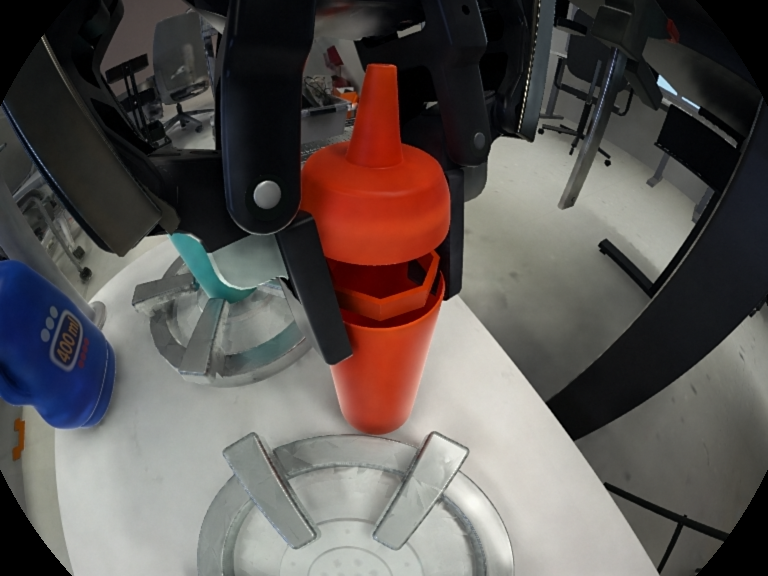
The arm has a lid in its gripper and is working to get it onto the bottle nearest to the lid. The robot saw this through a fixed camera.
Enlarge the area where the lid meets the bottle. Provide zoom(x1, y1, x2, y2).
zoom(200, 10, 530, 340)
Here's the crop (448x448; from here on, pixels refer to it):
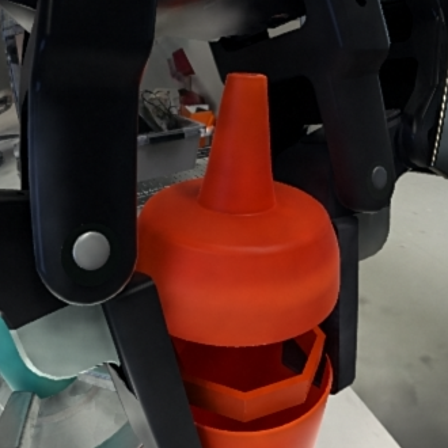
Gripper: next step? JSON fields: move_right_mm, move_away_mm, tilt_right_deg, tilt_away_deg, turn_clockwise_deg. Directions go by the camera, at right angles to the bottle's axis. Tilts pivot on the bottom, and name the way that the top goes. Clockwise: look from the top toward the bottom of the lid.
{"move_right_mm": 2.2, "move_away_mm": -2.9, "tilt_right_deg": -2, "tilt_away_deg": 0, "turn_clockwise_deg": 0}
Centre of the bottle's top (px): (243, 334)
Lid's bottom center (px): (232, 275)
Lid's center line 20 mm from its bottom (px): (237, 160)
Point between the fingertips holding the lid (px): (245, 409)
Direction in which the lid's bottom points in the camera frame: [-0.06, 0.65, 0.76]
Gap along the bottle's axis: 1.08 cm
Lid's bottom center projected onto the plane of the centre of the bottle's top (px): (232, 323)
